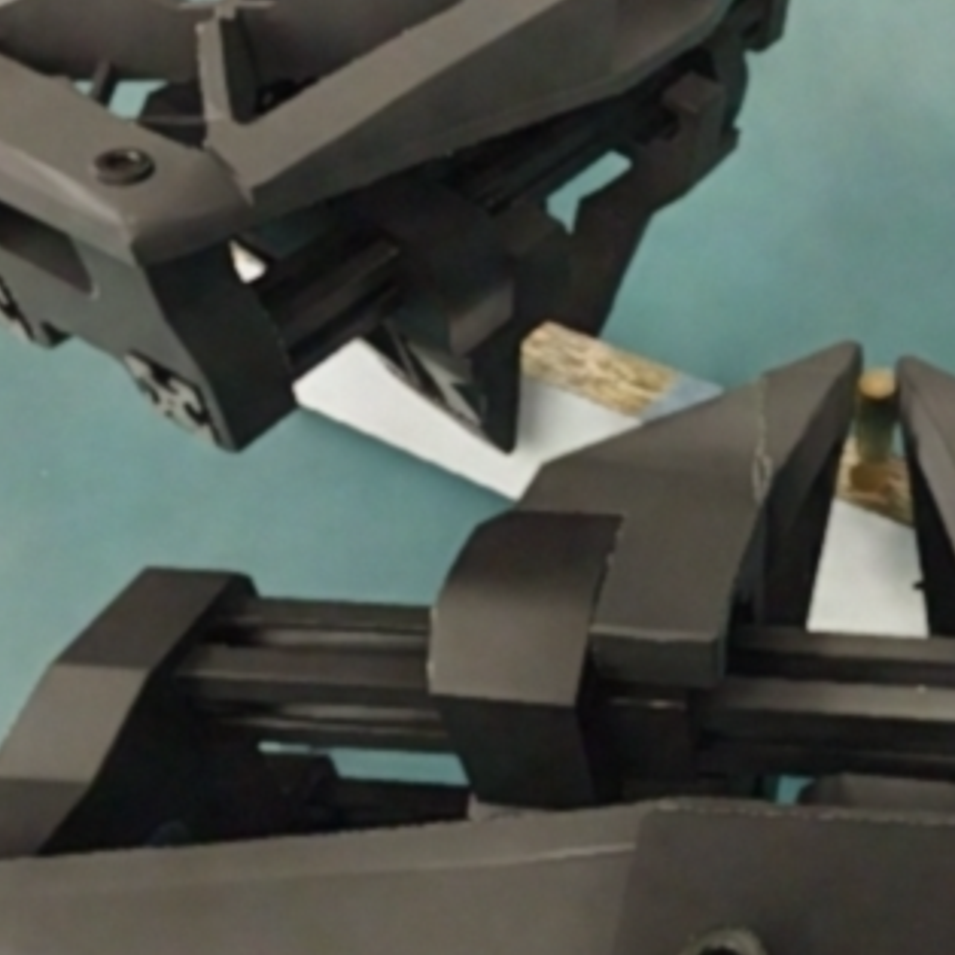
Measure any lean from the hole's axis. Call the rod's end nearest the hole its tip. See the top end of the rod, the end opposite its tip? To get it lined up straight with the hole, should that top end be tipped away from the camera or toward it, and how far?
Away from the camera, 11 degrees.
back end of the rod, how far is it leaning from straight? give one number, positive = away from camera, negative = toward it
-11°
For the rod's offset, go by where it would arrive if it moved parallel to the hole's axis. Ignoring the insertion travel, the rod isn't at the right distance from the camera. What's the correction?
Bring it closer to the camera.
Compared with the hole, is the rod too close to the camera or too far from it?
Too far
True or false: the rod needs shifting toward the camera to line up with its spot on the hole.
True
